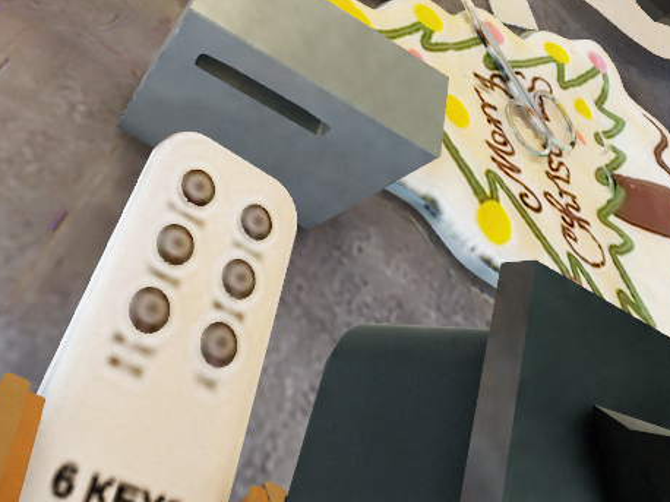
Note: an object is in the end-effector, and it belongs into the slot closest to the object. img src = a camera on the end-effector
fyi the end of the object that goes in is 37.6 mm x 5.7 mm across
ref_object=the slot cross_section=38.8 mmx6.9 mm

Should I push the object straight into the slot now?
Not yet. Roll the object 7° counterclockwise, as seen from its back end. Then guide it straight in.
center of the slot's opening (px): (264, 95)
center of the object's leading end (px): (238, 160)
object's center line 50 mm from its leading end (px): (154, 392)
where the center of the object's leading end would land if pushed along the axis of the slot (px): (262, 94)
